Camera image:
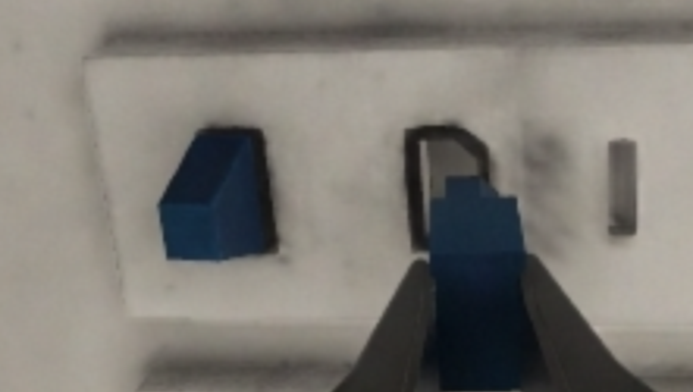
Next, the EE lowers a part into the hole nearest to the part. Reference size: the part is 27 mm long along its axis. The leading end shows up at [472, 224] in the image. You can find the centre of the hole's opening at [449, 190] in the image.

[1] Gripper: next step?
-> Swing the part's rear end 8 deg to the left, pivoting on its leading end. Move the part 4.9 mm to the left and 1.8 mm further from the camera. Then push it straight in.
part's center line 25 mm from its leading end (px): [478, 317]
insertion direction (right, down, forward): [0.12, -0.32, 0.94]
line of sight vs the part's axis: 28 deg
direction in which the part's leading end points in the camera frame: [0.00, -0.37, 0.93]
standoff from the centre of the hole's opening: 14.3 mm
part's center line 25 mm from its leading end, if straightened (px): [454, 308]
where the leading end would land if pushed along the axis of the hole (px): [480, 188]
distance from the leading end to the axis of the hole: 5.2 mm
